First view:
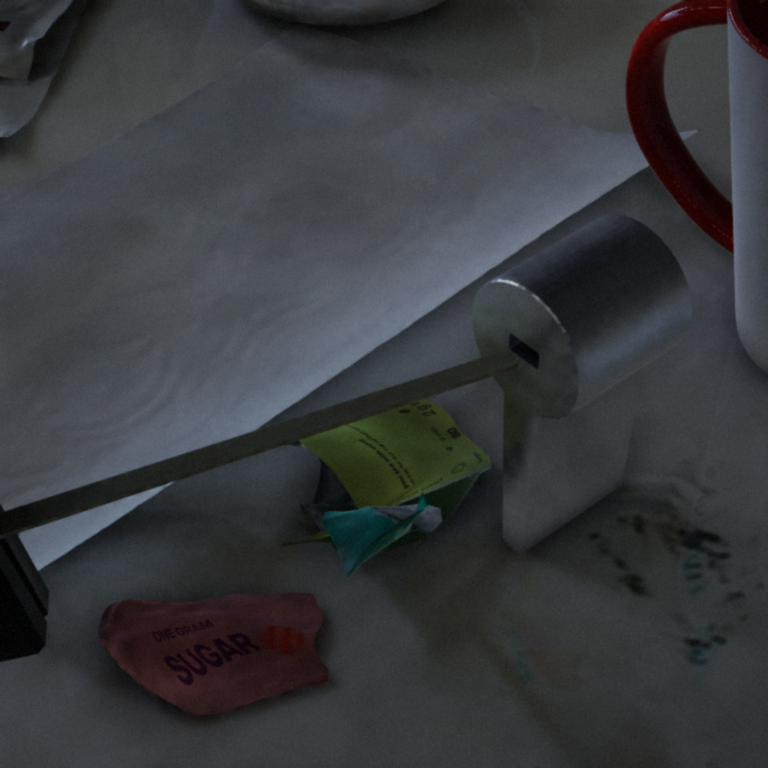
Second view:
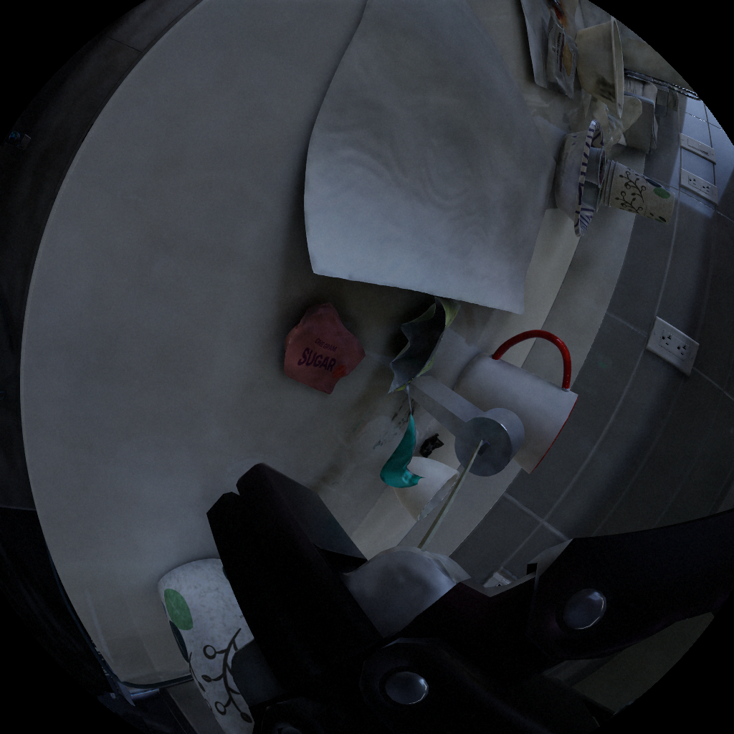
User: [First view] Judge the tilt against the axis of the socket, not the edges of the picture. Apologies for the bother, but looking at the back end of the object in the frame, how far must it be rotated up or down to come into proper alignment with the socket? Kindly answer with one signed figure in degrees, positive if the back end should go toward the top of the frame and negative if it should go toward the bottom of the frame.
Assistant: -10.7°

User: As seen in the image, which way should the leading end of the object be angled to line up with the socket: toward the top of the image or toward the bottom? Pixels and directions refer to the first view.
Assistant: top

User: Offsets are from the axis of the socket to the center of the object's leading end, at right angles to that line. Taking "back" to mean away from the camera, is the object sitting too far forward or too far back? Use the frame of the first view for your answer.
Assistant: too far back

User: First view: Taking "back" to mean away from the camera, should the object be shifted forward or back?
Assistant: forward

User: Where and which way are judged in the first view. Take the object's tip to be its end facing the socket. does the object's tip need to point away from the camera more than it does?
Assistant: no

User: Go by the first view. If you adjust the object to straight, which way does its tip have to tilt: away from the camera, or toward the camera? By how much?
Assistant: Toward the camera, 5.3 degrees
